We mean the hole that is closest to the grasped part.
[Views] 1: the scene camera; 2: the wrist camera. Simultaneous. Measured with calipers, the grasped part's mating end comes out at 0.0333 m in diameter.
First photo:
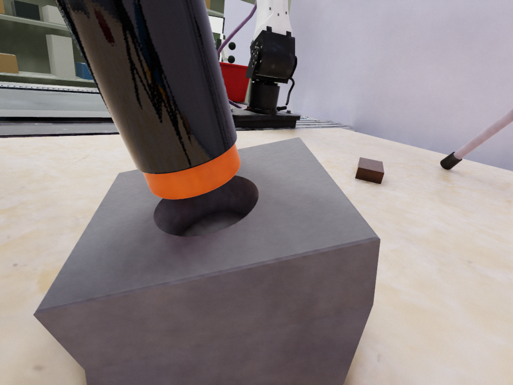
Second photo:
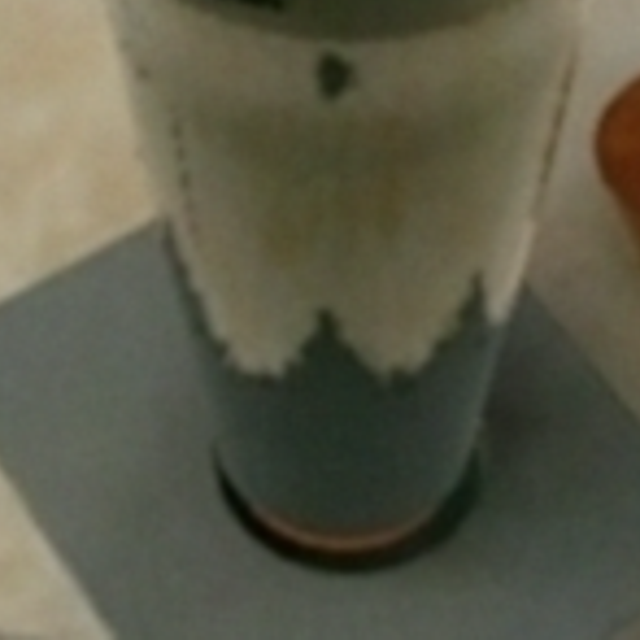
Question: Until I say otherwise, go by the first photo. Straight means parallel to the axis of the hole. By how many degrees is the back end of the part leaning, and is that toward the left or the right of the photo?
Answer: 3°, toward the left.
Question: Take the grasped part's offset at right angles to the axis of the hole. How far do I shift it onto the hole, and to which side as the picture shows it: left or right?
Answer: 0.7 mm to the right
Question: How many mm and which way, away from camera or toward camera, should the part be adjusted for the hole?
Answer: 1.6 mm toward the camera.
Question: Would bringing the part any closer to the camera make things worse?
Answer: No
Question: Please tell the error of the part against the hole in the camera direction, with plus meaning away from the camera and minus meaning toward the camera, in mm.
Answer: +1.6 mm
